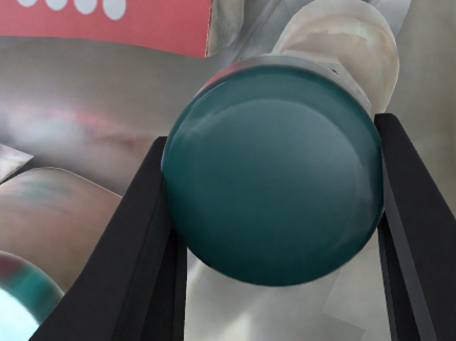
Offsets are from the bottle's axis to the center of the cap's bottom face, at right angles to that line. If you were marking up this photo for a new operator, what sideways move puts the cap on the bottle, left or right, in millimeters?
Right, 5.2 mm
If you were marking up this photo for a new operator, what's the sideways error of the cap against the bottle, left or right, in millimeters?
Left, 5.2 mm
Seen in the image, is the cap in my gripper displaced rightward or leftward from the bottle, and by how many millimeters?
Leftward, 5.2 mm
